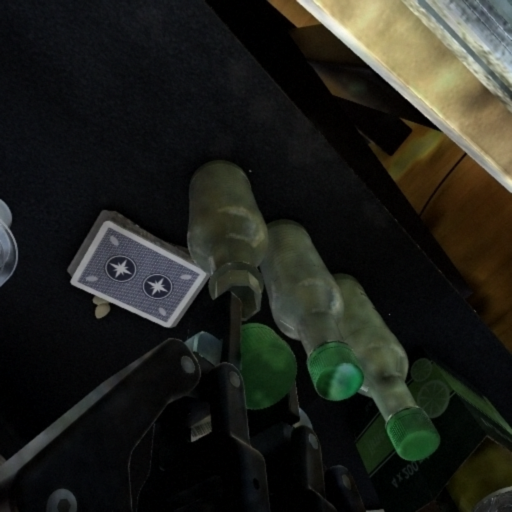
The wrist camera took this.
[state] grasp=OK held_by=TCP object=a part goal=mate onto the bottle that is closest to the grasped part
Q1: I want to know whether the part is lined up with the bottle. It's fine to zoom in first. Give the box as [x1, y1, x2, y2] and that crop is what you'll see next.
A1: [130, 240, 320, 430]
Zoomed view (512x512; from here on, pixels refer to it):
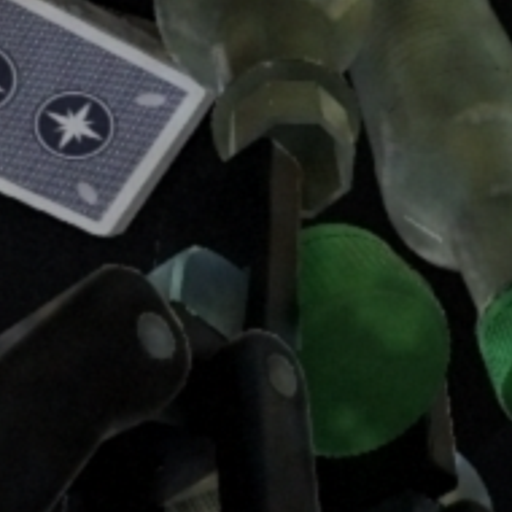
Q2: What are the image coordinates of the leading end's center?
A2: (318, 311)
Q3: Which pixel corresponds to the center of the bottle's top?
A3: (293, 167)
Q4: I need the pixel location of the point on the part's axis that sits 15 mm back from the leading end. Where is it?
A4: (360, 368)
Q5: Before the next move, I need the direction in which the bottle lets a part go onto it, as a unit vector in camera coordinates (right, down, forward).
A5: [-0.13, -0.44, 0.89]
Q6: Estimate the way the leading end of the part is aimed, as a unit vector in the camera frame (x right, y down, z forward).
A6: [-0.37, -0.28, 0.89]
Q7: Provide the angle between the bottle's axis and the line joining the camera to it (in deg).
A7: 32.9 deg
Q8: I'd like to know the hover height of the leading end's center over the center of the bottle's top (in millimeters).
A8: 36.8 mm
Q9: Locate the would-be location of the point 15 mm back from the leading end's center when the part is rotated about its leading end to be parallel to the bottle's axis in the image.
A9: (331, 388)
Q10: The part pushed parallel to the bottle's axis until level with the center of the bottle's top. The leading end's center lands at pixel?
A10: (293, 167)
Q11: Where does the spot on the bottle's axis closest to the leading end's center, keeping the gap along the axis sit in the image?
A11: (318, 311)
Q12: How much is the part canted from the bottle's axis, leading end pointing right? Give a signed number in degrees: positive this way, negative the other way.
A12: -15.4
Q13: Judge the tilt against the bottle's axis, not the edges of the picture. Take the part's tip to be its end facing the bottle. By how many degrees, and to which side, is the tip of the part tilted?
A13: 15.4° to the left
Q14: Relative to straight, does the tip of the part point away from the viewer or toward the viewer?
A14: away
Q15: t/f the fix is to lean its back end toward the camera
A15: false
